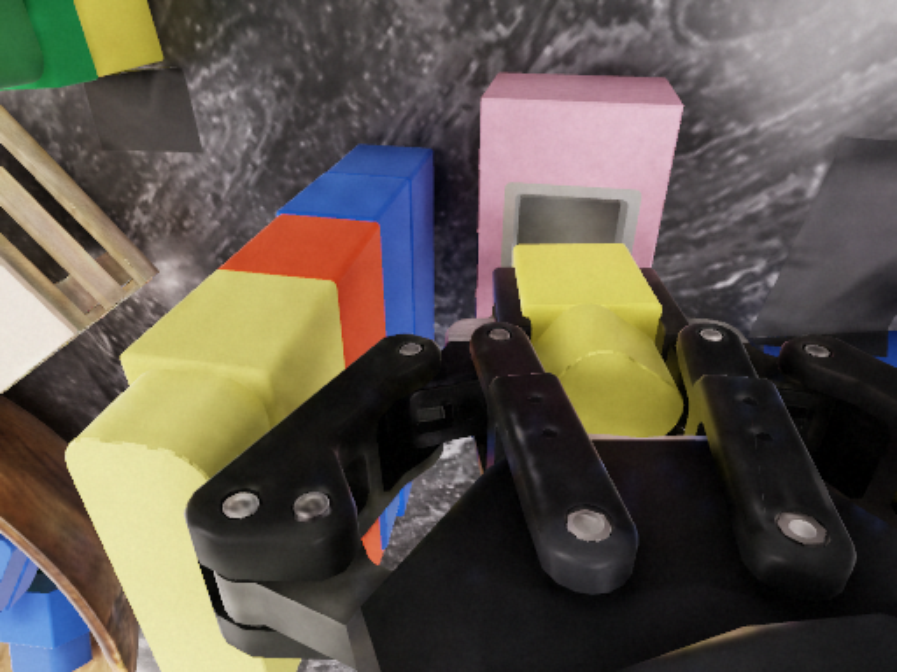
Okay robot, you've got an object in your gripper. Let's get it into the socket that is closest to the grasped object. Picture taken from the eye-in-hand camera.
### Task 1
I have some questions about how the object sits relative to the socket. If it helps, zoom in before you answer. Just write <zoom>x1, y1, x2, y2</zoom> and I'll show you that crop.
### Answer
<zoom>370, 130, 770, 530</zoom>
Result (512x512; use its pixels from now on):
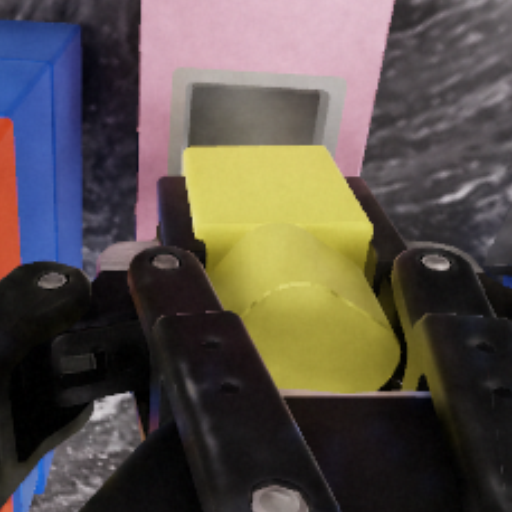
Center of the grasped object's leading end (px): x=250, y=210
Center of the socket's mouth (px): x=250, y=151
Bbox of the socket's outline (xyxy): [178, 81, 331, 217]
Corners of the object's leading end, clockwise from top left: x=183, y=146, x=328, y=144, x=311, y=268, x=179, y=269
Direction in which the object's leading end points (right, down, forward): [0.03, -0.50, 0.86]
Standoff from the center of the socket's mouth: 29.7 mm
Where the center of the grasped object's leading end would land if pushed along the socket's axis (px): x=252, y=156
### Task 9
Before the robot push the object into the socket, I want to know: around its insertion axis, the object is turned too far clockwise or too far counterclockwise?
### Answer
Too far counterclockwise
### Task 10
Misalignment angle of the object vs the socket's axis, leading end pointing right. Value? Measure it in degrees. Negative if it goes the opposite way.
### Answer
-9
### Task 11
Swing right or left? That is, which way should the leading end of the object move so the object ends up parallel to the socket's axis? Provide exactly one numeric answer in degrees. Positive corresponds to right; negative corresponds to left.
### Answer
9
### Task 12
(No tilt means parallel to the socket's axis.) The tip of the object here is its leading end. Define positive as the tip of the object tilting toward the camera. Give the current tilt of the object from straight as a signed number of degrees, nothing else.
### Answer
-2
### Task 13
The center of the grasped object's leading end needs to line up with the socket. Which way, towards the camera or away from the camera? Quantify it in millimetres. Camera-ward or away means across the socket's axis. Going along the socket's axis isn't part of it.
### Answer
Towards, 1.4 mm
